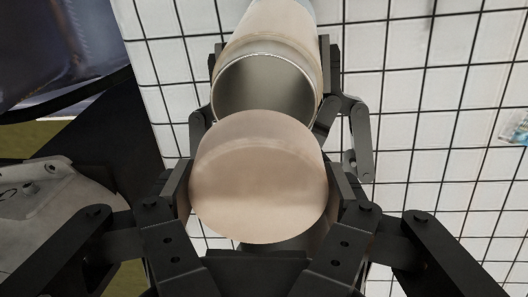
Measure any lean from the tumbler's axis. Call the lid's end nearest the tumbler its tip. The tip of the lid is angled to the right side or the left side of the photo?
It is angled to the left side.
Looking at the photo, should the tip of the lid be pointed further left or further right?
It should be pointed further right.
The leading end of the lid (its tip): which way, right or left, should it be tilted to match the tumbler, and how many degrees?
Right, 5.0°
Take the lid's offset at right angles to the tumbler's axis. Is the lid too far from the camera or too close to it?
Too far from the camera, by 23.4 mm.
